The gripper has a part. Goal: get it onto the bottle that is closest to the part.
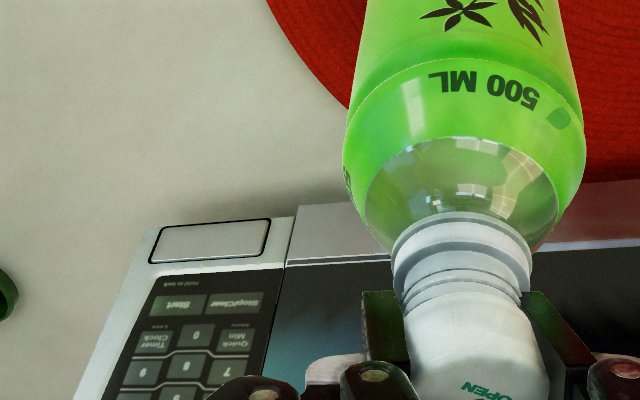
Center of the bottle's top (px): [460, 332]
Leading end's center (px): [460, 342]
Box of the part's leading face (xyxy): [390, 288, 532, 390]
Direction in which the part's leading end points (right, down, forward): [0.00, -0.57, 0.82]
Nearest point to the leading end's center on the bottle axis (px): [460, 347]
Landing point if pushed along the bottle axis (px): [460, 326]
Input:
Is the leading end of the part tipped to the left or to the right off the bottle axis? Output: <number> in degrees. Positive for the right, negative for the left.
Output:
-9
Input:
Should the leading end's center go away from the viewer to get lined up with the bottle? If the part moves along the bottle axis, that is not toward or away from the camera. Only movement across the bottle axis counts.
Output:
Yes
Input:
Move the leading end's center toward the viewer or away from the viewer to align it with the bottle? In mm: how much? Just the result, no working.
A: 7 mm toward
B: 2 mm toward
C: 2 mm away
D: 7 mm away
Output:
C
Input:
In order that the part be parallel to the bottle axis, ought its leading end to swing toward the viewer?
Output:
Yes
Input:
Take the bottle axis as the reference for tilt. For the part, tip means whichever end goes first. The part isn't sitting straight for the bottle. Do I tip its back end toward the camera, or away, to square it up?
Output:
Away
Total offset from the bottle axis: 2 mm
